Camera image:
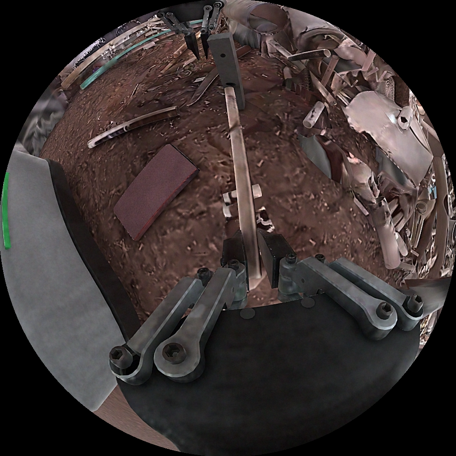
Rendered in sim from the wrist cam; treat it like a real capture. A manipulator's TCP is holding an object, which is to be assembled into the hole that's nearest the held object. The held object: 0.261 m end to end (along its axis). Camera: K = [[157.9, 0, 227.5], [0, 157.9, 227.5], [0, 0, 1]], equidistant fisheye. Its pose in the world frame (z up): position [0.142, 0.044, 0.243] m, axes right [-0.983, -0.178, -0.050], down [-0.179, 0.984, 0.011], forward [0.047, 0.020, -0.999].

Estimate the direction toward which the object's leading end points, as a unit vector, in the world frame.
[0.25, -0.94, -0.23]
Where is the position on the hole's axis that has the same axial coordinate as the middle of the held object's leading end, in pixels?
(229, 88)
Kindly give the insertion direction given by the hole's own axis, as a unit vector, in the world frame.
[0.05, -1.00, 0.00]
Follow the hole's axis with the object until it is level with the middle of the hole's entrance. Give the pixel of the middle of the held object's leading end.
(229, 84)
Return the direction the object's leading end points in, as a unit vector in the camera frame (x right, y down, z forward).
[-0.07, -0.97, 0.22]
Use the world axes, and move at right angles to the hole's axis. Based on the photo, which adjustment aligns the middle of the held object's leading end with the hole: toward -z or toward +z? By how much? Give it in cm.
Unclear from this view: somewhere between 0.60 cm -z and 0.40 cm +z. A closer look or another angle would help.
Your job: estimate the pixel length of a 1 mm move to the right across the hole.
0.6
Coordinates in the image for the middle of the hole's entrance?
(230, 84)
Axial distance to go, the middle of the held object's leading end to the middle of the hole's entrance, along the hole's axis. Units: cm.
Hard to tell at this size: about 0.40 to 3.40 cm. A closer look would help.
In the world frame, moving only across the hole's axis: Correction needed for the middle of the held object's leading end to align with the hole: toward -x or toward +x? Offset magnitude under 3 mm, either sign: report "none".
none
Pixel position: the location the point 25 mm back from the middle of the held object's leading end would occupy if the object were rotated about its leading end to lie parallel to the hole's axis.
(226, 97)
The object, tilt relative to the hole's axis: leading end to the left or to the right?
left
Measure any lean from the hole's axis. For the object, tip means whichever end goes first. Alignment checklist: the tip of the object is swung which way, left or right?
left
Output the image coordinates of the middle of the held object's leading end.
(228, 88)
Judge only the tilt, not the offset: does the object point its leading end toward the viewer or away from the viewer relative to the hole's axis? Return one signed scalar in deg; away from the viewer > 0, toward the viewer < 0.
16
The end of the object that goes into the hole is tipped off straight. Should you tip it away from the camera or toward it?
toward
